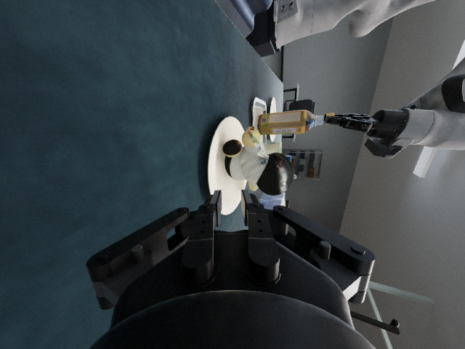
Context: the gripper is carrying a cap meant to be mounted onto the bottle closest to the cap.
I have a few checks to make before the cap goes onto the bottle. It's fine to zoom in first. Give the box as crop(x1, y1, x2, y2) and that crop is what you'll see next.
crop(280, 70, 380, 170)
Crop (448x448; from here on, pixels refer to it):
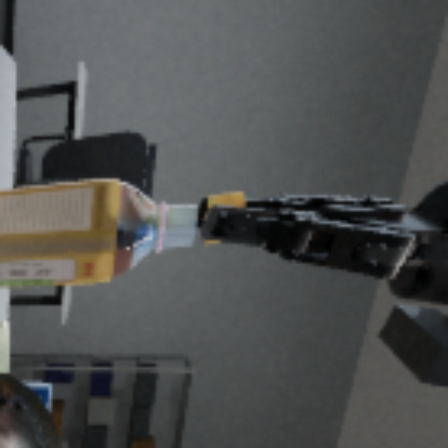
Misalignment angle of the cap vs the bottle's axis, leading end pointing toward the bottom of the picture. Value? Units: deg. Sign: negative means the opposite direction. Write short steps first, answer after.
Leading end at (205, 220)
10 mm back along its center line: (222, 218)
If it were straight, that would be at (222, 219)
The difference has a component of 1.2 px toward the top of the picture
At about 1.54 px/mm, that's 1.2 / 1.54 = 0.8 mm
Its back end leans asin(0.8 / 10) = 5° that way, so its leading end points toward the bottom of the picture
Final answer: 5
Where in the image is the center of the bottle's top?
(193, 225)
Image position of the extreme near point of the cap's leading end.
(207, 220)
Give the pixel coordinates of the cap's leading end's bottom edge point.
(204, 244)
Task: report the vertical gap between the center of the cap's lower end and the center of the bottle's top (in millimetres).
7.7 mm
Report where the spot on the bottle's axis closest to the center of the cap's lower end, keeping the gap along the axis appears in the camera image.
(206, 224)
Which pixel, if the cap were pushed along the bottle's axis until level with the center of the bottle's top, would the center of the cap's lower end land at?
(192, 221)
